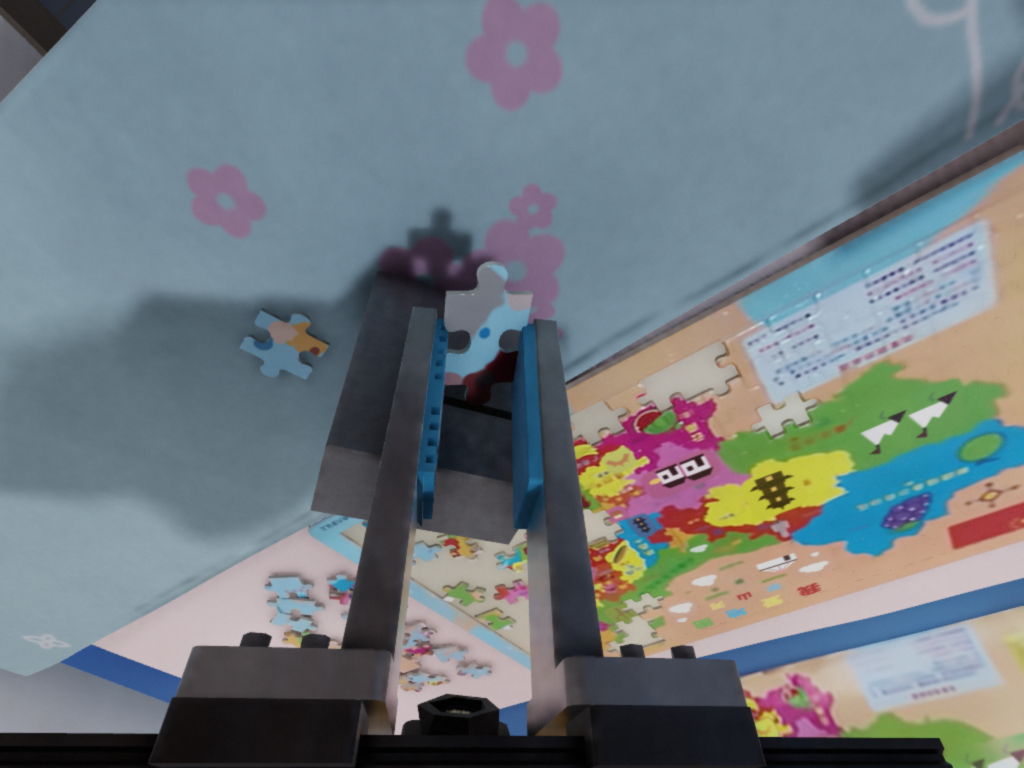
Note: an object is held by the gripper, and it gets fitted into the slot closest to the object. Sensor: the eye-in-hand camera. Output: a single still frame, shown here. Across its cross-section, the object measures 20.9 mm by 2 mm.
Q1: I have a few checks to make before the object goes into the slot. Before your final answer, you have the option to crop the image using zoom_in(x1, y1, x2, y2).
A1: zoom_in(310, 200, 590, 480)
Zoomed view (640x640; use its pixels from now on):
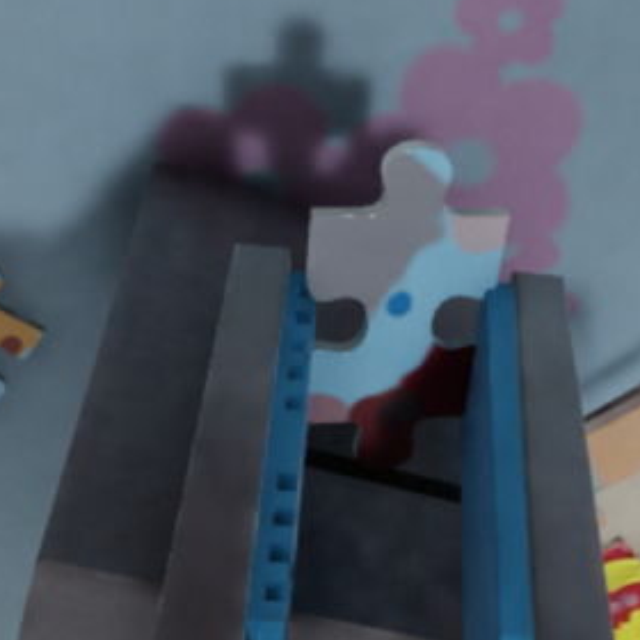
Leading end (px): (381, 465)
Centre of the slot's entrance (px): (386, 476)
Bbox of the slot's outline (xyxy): [298, 445, 470, 506]
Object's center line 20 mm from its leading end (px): (398, 326)
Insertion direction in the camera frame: [-0.36, 0.73, 0.58]
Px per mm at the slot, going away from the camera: 5.1
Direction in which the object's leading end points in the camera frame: [-0.13, 0.79, 0.60]
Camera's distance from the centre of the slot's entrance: 14.9 cm
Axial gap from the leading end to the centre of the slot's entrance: 3.1 mm
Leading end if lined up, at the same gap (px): (394, 458)
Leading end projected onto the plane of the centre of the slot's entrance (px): (373, 483)

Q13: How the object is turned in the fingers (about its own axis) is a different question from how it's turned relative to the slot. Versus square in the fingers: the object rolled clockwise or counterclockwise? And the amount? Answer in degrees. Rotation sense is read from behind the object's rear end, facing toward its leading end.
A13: 12° counterclockwise

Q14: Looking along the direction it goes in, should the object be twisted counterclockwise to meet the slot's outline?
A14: No.

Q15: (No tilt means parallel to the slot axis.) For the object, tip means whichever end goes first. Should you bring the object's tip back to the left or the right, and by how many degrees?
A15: The left, 14°

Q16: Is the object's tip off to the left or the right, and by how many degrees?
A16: The right, 14°

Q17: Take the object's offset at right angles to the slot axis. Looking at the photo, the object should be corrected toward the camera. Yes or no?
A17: No
